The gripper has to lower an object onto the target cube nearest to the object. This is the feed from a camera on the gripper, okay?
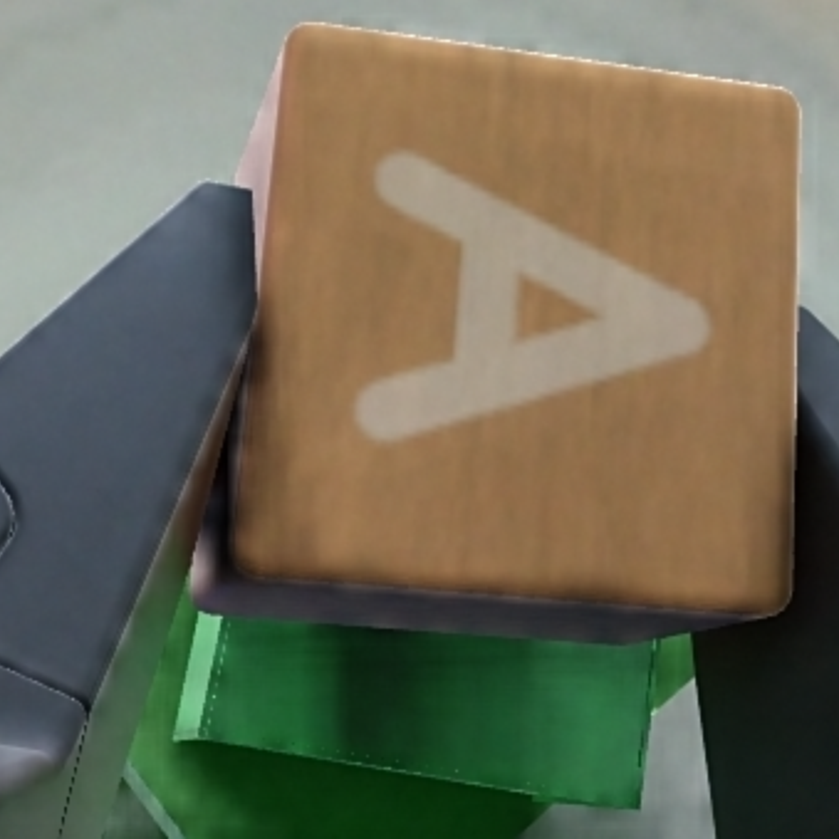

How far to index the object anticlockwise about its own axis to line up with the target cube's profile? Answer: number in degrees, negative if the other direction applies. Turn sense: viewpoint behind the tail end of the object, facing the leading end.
-6

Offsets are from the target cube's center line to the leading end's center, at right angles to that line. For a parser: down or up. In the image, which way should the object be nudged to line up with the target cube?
down

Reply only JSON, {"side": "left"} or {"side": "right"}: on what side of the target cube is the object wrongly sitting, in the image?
{"side": "left"}

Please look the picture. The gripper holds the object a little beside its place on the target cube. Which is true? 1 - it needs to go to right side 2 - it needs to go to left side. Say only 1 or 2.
1

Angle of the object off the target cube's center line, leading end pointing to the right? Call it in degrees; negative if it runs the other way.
0

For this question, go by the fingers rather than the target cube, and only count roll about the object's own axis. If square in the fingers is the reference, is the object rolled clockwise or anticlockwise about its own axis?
anticlockwise
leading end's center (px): (434, 403)
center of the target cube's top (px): (461, 545)
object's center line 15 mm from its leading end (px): (483, 360)
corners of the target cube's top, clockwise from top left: (286, 286), (699, 373), (641, 812), (194, 738)
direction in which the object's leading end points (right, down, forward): [-0.25, 0.29, 0.92]

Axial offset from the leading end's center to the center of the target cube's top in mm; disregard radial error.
Unclear when looking along the axis: roughly 9 to 24 mm. A side view would settle it.
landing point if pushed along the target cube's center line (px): (404, 429)
